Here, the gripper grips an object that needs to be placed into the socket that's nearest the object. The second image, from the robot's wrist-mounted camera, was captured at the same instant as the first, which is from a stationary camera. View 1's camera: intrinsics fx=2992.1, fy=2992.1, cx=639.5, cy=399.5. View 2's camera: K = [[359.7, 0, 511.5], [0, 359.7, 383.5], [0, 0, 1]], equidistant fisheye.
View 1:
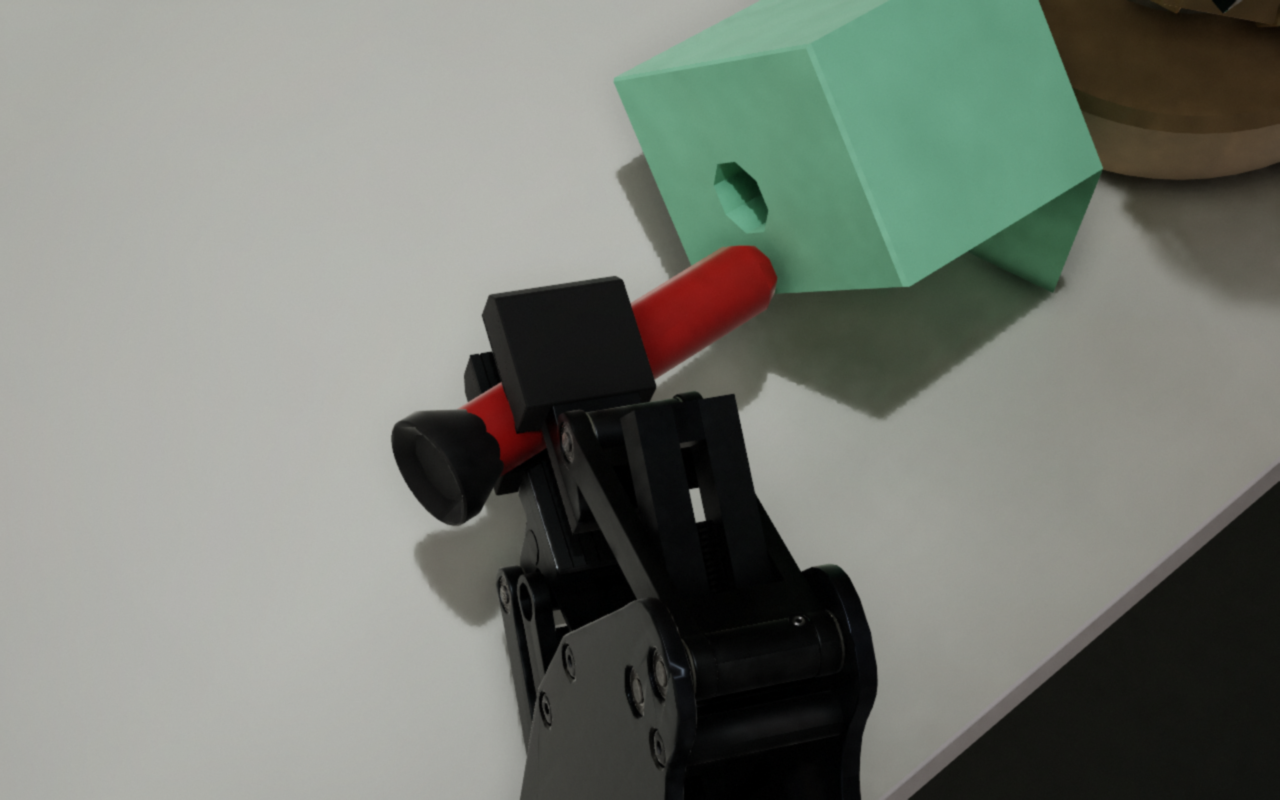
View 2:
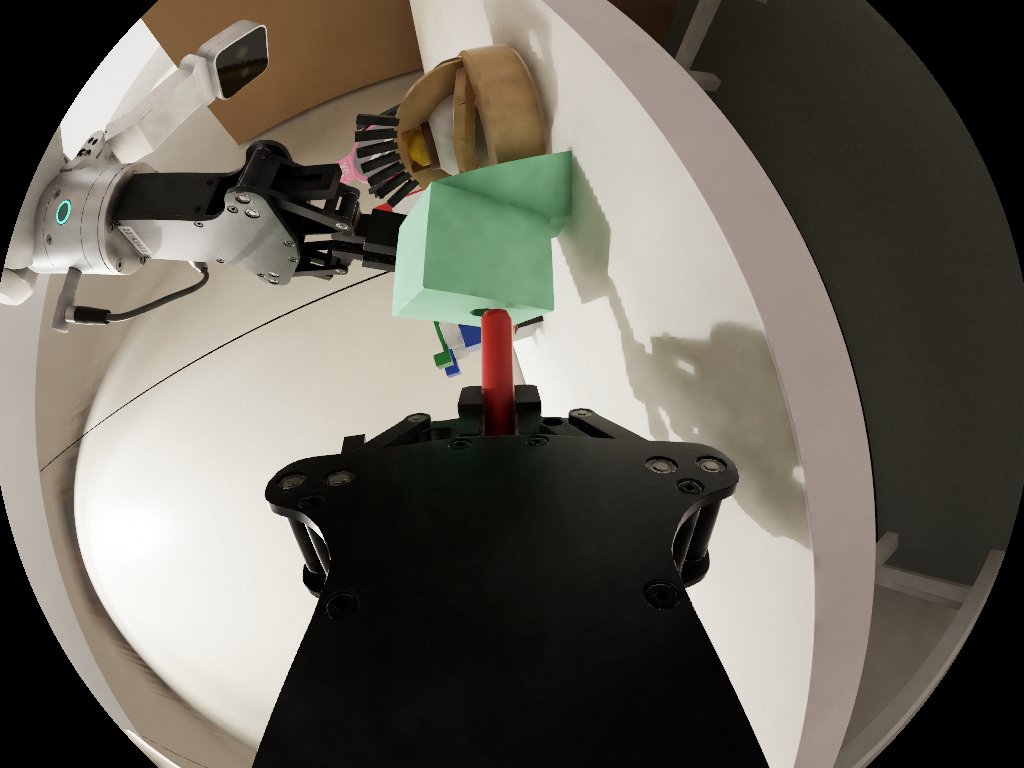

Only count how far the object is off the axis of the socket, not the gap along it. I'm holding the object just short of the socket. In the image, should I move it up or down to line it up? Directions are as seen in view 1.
up
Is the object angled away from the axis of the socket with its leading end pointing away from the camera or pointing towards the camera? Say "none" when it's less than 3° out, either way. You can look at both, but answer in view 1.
none
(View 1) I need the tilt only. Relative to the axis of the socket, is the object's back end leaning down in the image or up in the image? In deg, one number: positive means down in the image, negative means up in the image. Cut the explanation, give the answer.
1.2
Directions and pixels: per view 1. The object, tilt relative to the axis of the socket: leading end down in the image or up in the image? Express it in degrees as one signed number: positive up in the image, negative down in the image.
1.2
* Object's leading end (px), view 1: [760, 268]
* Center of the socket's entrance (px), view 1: [740, 197]
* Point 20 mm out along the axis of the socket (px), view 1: [633, 259]
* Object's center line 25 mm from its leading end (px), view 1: [626, 350]
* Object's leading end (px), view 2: [496, 311]
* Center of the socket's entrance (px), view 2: [484, 312]
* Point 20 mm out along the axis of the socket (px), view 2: [484, 366]
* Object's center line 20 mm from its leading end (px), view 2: [497, 369]
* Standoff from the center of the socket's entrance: 2 mm
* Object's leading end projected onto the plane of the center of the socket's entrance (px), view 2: [496, 305]
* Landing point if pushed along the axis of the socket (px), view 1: [771, 261]
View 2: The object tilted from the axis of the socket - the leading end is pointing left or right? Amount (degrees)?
0.9° left
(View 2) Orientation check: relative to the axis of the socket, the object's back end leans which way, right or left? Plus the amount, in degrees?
0.9° right
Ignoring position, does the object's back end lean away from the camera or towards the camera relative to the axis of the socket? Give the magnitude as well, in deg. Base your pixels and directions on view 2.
1.0° towards
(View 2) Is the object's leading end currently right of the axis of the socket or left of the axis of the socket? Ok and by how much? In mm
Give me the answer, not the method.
4 mm right
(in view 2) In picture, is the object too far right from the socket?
Yes
